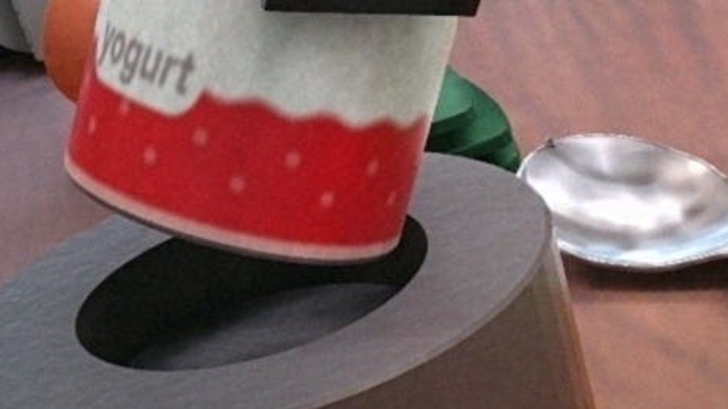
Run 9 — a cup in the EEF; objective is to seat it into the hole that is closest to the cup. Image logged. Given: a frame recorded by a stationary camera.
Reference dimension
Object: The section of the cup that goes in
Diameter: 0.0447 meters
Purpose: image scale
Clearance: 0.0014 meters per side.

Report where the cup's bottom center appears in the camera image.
(231, 205)
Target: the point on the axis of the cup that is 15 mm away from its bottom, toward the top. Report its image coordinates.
(258, 97)
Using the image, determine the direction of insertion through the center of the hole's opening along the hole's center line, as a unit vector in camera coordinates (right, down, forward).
[0.20, 0.91, 0.37]
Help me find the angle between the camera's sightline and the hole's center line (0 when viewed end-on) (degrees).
66.5°
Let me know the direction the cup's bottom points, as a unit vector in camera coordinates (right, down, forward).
[-0.26, 0.94, 0.20]
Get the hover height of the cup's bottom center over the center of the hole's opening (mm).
11.0 mm
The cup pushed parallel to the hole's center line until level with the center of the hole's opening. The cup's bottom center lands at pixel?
(251, 280)
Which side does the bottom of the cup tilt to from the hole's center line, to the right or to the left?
Left
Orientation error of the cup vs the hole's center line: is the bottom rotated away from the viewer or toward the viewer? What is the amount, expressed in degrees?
Toward, 4.8°
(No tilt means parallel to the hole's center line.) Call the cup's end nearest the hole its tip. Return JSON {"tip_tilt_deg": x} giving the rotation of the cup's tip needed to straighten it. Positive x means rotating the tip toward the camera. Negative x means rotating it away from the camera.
{"tip_tilt_deg": -4.8}
